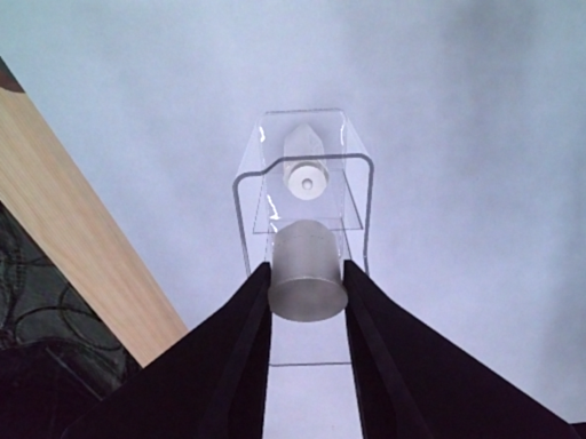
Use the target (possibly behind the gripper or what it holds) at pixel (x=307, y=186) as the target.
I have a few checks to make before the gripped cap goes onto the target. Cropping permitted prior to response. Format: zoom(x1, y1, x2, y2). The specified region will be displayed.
zoom(210, 140, 400, 330)
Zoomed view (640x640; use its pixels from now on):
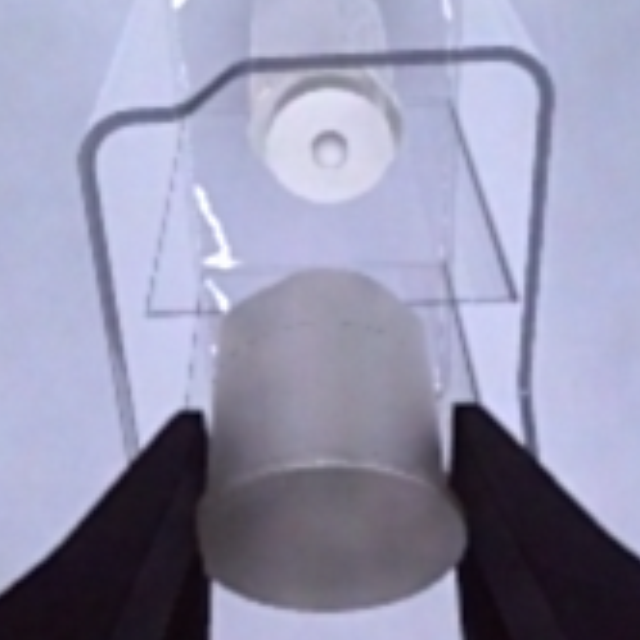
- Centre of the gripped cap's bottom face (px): (321, 344)
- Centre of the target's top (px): (330, 158)
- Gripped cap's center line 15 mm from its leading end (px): (325, 451)
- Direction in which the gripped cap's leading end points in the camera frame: [0.00, -0.70, 0.72]
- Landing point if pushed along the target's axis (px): (313, 160)

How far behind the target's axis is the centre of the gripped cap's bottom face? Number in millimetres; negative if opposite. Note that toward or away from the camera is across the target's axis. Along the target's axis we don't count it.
+0.1

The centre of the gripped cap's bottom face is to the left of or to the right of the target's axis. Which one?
Left

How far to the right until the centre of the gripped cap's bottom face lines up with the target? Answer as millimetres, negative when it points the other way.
+2.5

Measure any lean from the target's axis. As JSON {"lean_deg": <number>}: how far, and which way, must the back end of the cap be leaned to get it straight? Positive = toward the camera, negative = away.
{"lean_deg": 12}

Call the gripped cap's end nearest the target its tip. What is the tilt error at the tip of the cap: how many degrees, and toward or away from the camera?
12° toward the camera
